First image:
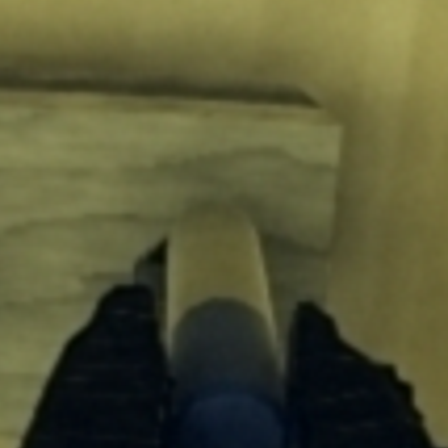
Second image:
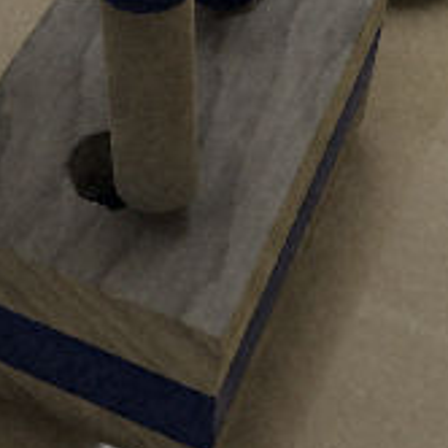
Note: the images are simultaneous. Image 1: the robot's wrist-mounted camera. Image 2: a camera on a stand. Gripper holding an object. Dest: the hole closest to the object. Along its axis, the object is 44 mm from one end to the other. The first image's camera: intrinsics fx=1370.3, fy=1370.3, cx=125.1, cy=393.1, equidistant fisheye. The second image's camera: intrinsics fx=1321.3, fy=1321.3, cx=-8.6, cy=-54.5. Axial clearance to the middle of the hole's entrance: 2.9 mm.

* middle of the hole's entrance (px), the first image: (184, 285)
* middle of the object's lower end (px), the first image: (212, 241)
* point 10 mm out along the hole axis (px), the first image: (191, 313)
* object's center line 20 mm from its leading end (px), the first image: (219, 315)
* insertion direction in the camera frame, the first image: [-0.02, -0.34, 0.94]
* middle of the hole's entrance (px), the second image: (116, 167)
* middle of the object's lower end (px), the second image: (156, 182)
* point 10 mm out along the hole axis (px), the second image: (117, 106)
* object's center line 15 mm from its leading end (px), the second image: (150, 78)
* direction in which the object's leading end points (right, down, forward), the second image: [0.11, 0.80, 0.59]
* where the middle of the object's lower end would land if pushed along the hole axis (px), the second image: (155, 199)
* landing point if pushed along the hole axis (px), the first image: (210, 234)
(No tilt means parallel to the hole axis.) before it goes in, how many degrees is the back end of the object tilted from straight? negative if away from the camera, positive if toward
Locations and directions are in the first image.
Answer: -4°
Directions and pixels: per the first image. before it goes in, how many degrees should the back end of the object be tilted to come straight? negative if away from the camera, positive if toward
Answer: +4°
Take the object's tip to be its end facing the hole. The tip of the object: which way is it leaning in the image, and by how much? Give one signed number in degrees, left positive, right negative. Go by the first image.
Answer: -4°
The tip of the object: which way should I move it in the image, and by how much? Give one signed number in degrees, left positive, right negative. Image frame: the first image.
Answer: 4°
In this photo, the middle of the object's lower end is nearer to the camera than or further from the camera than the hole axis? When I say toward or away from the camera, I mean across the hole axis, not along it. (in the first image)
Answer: nearer
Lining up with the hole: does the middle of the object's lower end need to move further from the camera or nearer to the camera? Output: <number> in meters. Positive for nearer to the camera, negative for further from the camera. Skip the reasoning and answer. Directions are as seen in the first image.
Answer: -0.0045
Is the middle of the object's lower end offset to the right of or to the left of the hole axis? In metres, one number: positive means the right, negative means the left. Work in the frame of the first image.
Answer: 0.0040
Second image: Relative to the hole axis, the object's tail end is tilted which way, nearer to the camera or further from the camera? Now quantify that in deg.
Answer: further, 4 deg
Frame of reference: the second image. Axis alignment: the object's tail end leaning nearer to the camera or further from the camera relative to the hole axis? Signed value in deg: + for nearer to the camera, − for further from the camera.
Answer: -4
